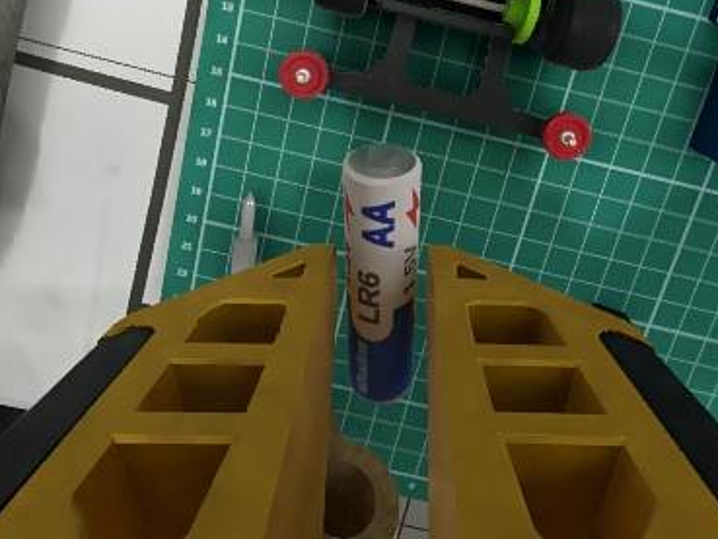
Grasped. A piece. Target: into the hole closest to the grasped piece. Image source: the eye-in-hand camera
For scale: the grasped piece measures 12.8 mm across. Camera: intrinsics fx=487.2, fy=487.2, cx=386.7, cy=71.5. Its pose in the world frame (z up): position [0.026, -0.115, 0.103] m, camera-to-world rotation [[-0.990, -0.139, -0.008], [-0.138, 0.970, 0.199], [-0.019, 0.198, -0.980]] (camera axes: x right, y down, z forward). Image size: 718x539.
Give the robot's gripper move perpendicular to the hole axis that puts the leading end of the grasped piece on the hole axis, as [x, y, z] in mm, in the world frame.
[1.6, -0.1, 0.2]

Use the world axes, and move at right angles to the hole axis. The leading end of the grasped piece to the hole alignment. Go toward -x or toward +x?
+x

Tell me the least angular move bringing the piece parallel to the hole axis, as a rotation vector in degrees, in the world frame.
[9, -1, -12]

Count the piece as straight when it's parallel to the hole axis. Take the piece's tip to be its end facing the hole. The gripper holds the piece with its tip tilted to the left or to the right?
The tip is tilted to the right.

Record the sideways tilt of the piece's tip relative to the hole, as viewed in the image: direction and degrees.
Right, 10.2°

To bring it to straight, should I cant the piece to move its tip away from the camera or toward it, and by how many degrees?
Tip toward the camera, 11.4°

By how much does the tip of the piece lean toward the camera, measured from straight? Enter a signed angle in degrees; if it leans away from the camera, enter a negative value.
-11.4°

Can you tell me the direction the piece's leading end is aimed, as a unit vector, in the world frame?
[-0.12, 0.98, -0.16]

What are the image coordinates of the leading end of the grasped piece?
(380, 376)

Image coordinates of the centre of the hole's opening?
(341, 496)

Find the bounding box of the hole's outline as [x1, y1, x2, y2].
[305, 460, 376, 538]

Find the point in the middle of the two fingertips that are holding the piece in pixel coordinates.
(382, 261)

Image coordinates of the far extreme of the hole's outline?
(350, 462)

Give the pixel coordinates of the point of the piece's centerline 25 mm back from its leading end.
(381, 277)

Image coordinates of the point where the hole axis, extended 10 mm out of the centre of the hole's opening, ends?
(351, 458)

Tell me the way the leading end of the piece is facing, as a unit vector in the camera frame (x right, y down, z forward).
[-0.01, 0.93, 0.36]

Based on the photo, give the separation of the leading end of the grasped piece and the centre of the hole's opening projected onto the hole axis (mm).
30.6

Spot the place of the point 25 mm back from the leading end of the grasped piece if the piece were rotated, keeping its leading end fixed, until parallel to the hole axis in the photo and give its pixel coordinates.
(409, 265)

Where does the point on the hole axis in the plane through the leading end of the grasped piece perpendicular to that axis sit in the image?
(372, 375)

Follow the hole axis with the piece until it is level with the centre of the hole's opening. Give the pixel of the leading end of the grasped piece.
(349, 497)

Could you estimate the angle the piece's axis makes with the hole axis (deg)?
15.2
